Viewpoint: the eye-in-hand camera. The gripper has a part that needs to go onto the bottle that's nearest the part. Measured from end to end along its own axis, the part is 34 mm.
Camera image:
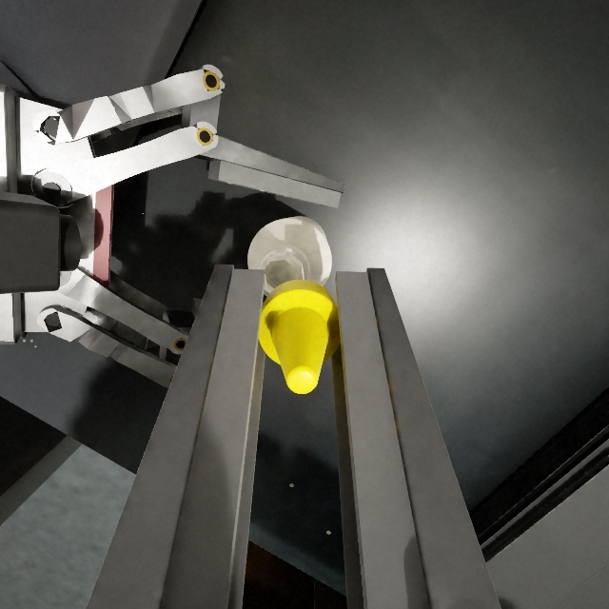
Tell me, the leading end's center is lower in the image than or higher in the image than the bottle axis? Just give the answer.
Lower
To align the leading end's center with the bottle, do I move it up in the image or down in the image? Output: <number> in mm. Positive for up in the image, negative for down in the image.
6.0
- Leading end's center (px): (299, 315)
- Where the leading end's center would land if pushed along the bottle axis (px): (302, 297)
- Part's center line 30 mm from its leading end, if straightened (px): (291, 368)
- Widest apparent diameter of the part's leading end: 76 px
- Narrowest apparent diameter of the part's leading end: 71 px
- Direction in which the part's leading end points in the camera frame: [-0.03, -0.29, 0.96]
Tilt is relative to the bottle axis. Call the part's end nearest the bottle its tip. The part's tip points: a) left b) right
a
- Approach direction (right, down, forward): [0.04, -0.28, 0.96]
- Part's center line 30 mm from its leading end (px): (301, 370)
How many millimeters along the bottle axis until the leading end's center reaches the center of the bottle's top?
Can't tell exactly from nearly end-on: probably 13 to 24 mm. A side view would help.
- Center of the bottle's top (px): (279, 278)
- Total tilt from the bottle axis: 4 degrees
